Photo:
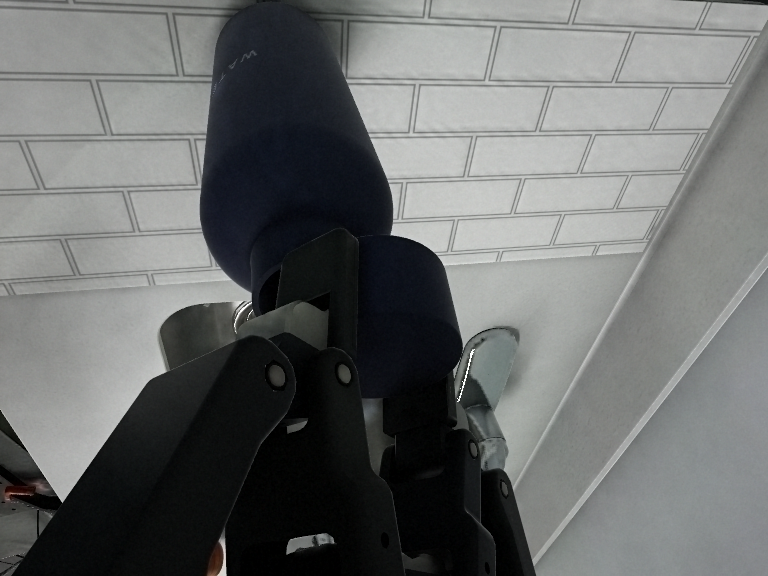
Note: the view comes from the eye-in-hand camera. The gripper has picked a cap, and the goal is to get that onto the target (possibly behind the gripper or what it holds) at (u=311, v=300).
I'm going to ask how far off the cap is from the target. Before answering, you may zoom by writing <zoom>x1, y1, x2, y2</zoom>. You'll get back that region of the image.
<zoom>100, 70, 500, 470</zoom>
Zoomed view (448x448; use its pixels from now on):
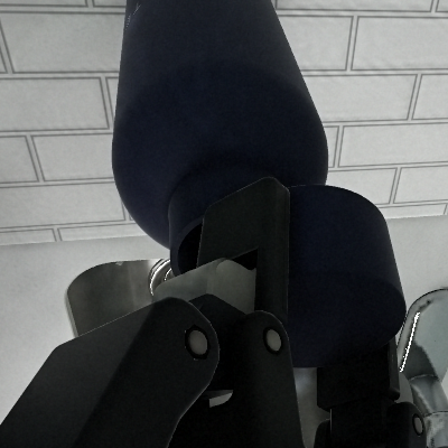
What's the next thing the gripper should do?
Tilt the cap's rear end 7 degrees right and 7 degrees toward the camera, pivoting on its leading end. Shift the cap 20 mm left and 8 mm away from the camera. Then guide it straight on.
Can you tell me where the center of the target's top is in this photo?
[236, 257]
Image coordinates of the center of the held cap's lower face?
[307, 241]
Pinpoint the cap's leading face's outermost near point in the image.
[298, 183]
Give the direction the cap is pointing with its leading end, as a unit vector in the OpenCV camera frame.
[-0.10, -0.76, 0.64]
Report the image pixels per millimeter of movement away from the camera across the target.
2.6
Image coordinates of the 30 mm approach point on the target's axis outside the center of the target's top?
[249, 341]
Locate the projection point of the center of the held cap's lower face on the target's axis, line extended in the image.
[239, 278]
